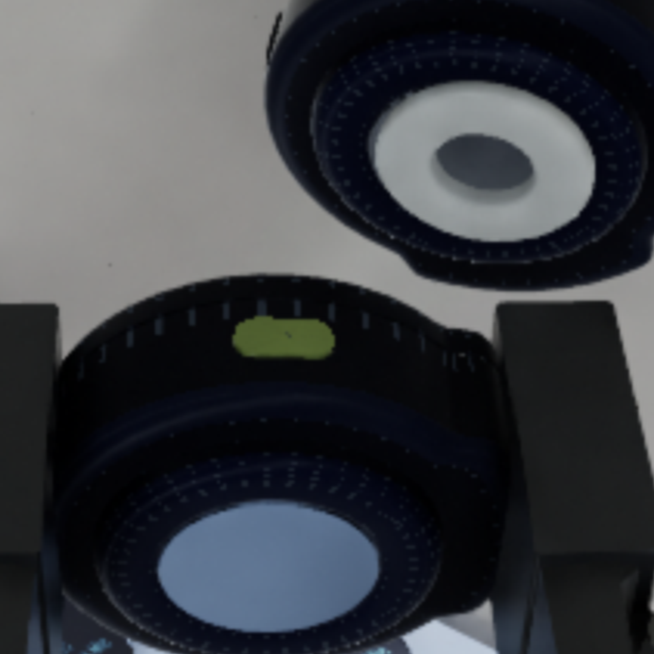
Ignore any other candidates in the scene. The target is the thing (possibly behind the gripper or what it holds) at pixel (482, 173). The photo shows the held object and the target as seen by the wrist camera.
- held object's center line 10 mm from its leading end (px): x=282, y=542
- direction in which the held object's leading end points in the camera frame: [0.01, -0.78, 0.62]
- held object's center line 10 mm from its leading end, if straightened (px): x=243, y=545
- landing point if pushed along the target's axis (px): x=322, y=254
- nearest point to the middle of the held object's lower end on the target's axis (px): x=442, y=347
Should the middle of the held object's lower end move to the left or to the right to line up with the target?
right
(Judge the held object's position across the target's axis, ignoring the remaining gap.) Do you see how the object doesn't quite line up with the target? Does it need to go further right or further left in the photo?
It needs to go further right.
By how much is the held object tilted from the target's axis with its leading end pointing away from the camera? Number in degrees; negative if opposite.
6
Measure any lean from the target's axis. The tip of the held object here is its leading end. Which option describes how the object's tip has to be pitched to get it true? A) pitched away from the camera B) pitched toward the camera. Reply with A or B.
B
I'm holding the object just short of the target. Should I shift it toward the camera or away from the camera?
I should shift it toward the camera.
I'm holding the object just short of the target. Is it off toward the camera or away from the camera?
It's off away from the camera.
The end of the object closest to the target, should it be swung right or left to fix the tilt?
It should be swung right.
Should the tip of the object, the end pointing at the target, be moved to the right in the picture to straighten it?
Yes
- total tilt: 15°
